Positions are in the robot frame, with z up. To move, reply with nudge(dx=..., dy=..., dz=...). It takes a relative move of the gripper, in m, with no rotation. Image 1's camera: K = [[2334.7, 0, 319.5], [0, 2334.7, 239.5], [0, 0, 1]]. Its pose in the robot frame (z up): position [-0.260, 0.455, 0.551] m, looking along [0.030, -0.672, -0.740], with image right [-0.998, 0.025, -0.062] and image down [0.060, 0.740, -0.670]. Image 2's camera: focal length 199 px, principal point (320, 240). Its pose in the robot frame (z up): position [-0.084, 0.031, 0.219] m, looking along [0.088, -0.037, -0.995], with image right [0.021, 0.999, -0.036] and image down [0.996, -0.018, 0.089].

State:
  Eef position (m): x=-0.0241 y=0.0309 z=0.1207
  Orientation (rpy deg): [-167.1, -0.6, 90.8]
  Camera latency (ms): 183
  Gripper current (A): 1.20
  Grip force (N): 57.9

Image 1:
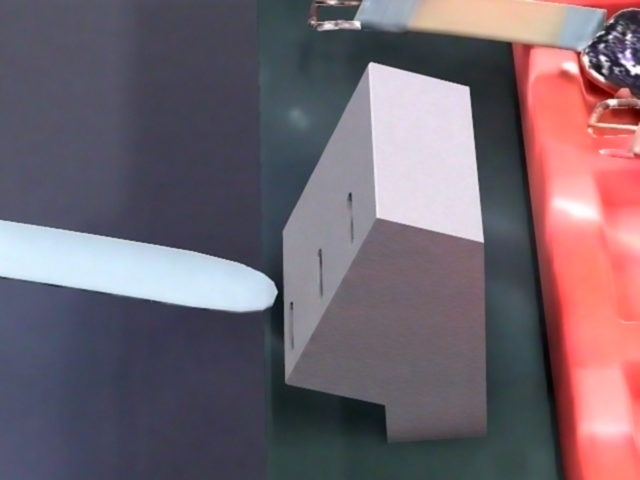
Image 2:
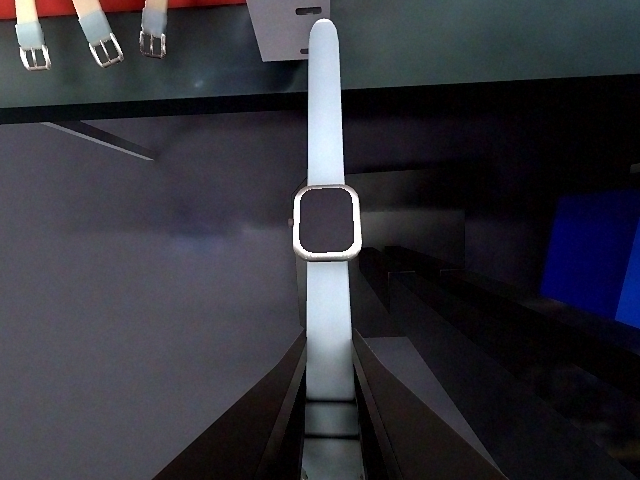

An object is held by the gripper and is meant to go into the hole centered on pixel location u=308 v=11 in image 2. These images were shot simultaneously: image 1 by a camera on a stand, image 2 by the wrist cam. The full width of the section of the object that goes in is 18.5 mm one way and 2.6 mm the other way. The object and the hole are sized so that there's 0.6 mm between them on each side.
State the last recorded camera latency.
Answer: 183 ms
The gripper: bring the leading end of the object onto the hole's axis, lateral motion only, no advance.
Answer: nudge(dx=0.0000, dy=-0.0106, dz=0.0000)
